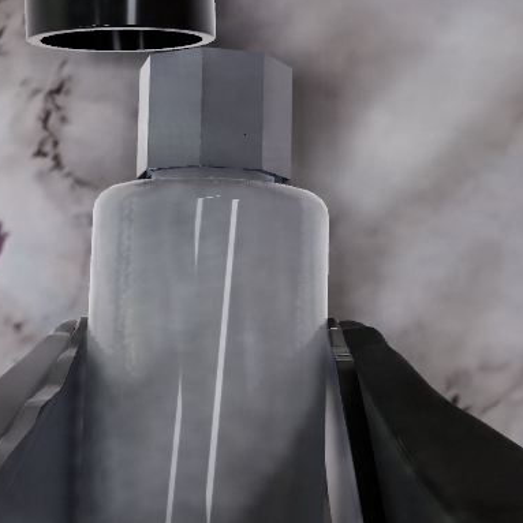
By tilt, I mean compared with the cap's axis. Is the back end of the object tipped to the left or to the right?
left
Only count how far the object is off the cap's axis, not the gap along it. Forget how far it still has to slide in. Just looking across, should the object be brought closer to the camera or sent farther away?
farther away
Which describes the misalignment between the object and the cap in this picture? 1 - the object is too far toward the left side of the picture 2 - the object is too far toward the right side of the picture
2
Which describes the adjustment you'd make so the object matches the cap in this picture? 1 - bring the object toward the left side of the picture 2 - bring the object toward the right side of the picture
1
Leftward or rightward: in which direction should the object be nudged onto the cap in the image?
Leftward
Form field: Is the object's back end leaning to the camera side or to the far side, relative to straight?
The back end leans 10° to the camera side.
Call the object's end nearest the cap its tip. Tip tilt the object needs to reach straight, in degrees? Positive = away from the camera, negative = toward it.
-10°
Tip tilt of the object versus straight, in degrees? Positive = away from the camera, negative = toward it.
+10°
